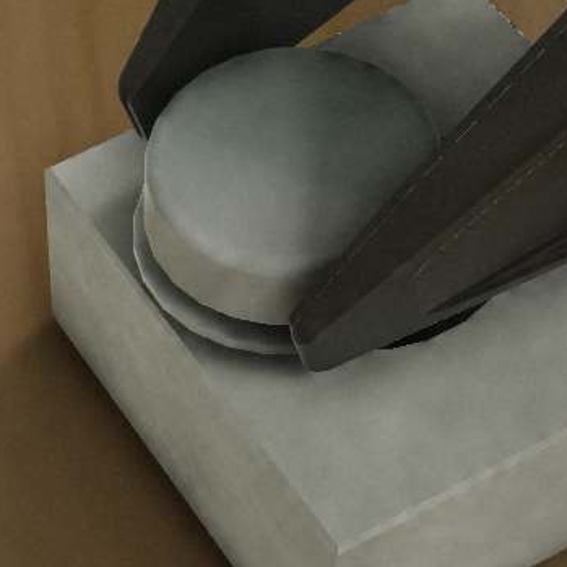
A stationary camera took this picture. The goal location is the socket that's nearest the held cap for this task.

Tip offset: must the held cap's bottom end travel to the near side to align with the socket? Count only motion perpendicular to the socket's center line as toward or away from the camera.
No
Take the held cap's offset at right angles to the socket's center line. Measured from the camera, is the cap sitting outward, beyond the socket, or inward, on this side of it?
Inward
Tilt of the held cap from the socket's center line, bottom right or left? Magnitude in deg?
Left, 1.3°
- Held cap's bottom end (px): [282, 233]
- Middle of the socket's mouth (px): [359, 230]
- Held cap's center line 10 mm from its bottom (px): [290, 175]
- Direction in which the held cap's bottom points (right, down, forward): [0.10, 0.50, 0.86]
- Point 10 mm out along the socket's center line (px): [368, 168]
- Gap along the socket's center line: 2.2 mm
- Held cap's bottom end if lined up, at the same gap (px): [361, 217]
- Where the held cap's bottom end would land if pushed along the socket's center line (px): [280, 246]
